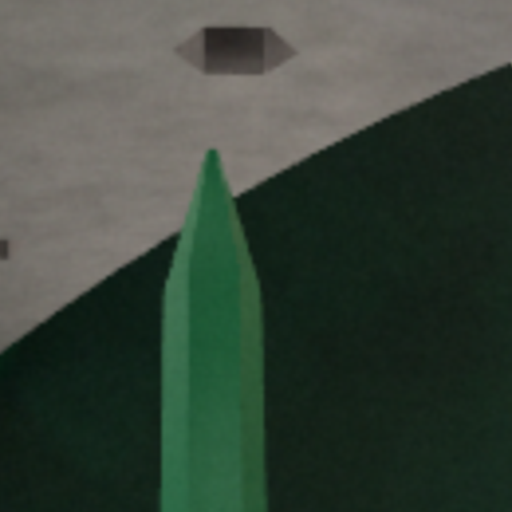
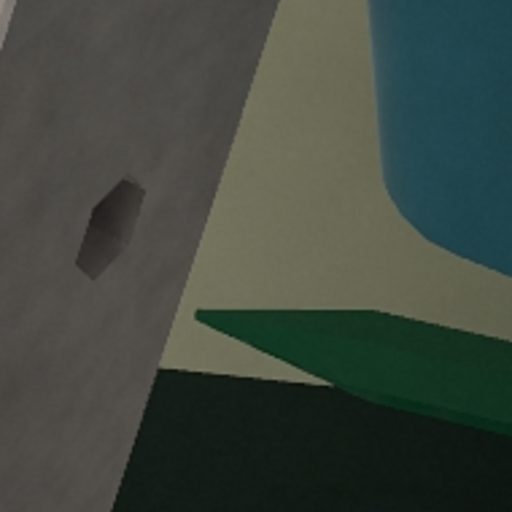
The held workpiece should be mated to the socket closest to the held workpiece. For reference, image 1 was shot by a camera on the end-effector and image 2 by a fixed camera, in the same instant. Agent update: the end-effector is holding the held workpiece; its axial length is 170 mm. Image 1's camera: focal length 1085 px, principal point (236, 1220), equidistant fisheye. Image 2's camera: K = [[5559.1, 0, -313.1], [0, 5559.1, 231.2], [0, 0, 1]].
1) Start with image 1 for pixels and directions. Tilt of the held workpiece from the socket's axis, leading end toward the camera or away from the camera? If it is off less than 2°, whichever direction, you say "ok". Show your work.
If it were straight, the held workpiece would be seen about 63° from end-on
It's seen about 43° from end-on
Its tail end leans 63 - 43 = 20° toward the camera, so its leading end points away from the camera
=> Away

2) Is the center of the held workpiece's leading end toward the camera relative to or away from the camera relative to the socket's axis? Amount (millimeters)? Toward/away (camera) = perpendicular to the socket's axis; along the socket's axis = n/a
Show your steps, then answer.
Image 1: leading end at (212, 152), socket at (235, 51)
Image 2: leading end at (197, 315), socket at (111, 227)
Let g be the gap along the axis, d the offset away from image 1's camera, and s the offset to the right in image 1
s ≈ -2.0 mm
In image 1 it looks 9.5 mm out along the axis: 0.84 g + 0.54 d + 0.01 s = 9.5
In image 2 it looks 3.2 mm across the axis (down is positive): 0.59 d - 0.81 s = 3.2
Solving: g = 9.6 mm, d = 2.7 mm
=> Away, 2.7 mm

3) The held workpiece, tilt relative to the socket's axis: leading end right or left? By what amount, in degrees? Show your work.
Leading end at (212, 152)
30 mm back along its center line: (213, 422)
If it were straight, that would be at (216, 467)
The difference has a component of 1.5 px left
At about 13.43 px/mm, that's 1.5 / 13.43 = 0.1 mm
Its tail end leans asin(0.1 / 30) = 0° that way
=> 0°
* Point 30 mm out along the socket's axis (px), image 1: (241, 350)
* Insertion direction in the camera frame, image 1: [-0.01, -0.87, -0.48]
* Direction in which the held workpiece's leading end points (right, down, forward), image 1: [-0.01, -0.99, -0.17]
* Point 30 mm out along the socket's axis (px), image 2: (432, 387)
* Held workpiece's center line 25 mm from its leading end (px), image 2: (456, 375)
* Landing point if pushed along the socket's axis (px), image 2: (97, 264)
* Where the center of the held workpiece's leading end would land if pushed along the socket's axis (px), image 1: (211, 65)
